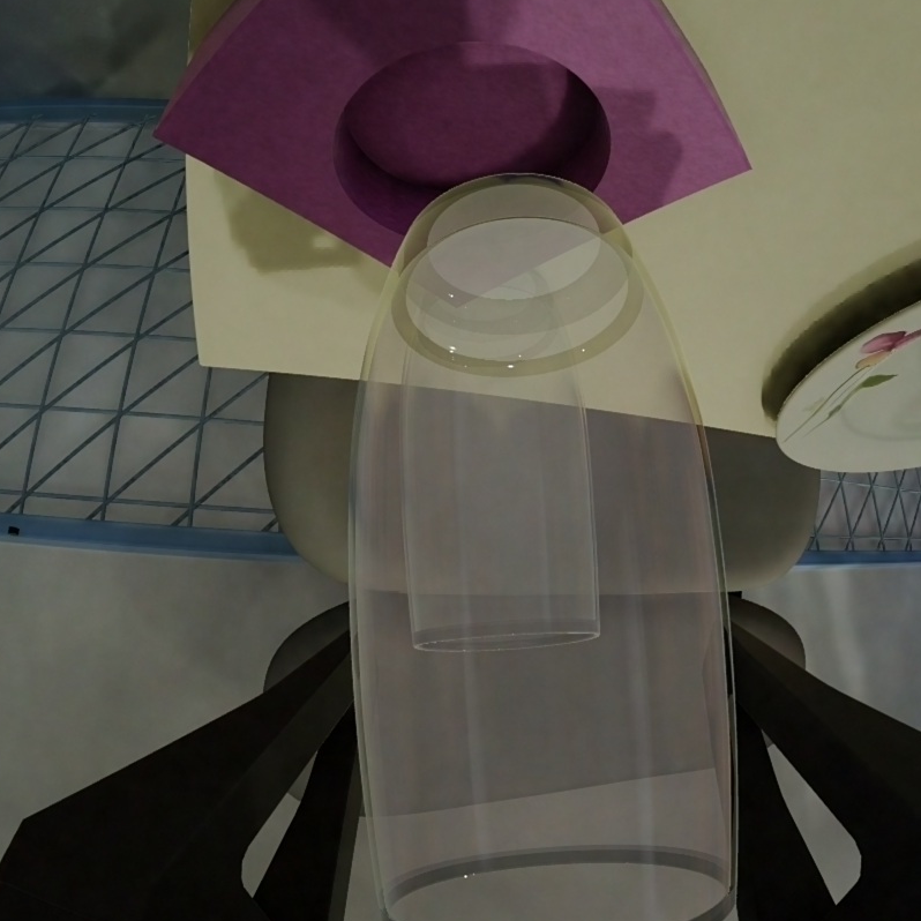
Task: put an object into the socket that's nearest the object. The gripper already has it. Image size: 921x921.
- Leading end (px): (513, 247)
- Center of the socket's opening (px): (472, 157)
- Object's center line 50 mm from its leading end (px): (527, 441)
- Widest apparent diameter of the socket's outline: 279 px
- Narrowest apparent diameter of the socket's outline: 203 px
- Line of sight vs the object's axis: 47.4°
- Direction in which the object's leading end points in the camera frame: [-0.06, -0.94, 0.34]
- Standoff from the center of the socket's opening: 12 mm
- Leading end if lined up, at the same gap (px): (473, 193)
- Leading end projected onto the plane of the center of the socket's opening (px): (510, 211)
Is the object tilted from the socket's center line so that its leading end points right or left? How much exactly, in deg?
Right, 0.6°
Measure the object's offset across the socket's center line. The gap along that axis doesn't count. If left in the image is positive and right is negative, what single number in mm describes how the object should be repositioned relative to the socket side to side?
+8 mm
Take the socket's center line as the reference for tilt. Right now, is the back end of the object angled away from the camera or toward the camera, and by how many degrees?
Toward the camera, 1.5 degrees
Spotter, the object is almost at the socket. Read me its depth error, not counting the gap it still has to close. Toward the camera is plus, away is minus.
-19 mm
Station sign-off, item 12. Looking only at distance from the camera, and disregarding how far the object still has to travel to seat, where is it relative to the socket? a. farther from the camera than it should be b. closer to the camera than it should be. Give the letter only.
a
